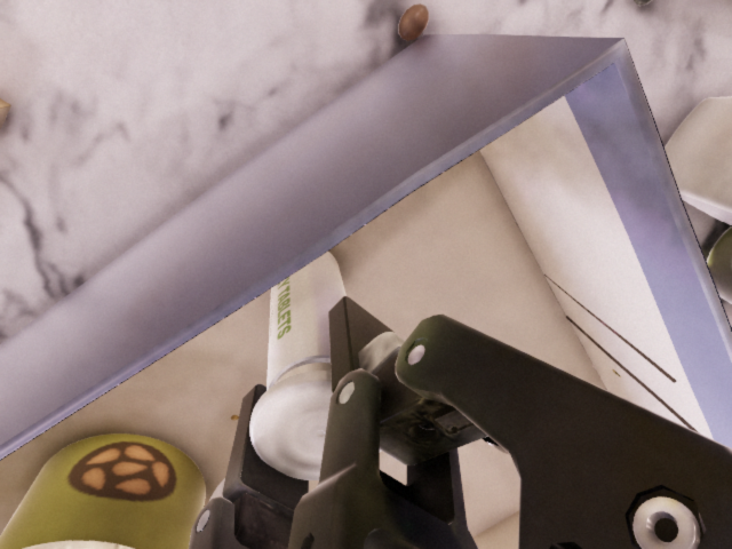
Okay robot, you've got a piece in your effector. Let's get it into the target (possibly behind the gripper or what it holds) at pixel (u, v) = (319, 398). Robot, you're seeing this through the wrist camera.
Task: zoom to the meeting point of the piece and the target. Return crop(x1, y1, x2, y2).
crop(190, 260, 400, 470)
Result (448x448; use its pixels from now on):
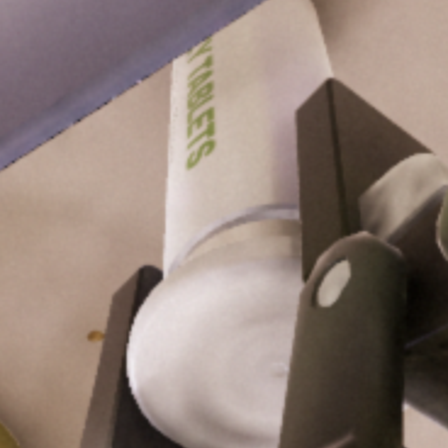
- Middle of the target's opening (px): (275, 295)
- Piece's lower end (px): (277, 306)
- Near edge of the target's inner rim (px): (266, 209)
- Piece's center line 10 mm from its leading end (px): (278, 364)
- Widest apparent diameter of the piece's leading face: 217 px
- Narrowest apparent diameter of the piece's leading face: 166 px
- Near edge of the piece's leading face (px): (268, 219)
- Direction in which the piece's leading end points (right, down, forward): [-0.09, -0.45, 0.89]
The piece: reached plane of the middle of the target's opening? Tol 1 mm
No
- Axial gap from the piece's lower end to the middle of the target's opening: 6.4 mm
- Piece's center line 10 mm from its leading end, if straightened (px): (284, 363)
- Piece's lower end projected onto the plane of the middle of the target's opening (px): (274, 274)
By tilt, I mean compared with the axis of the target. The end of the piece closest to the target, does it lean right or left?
It leans right.
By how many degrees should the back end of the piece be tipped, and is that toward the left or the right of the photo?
4°, toward the right.
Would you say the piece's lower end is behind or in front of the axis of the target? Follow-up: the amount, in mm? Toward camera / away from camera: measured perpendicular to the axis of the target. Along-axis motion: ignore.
In front, 3.5 mm
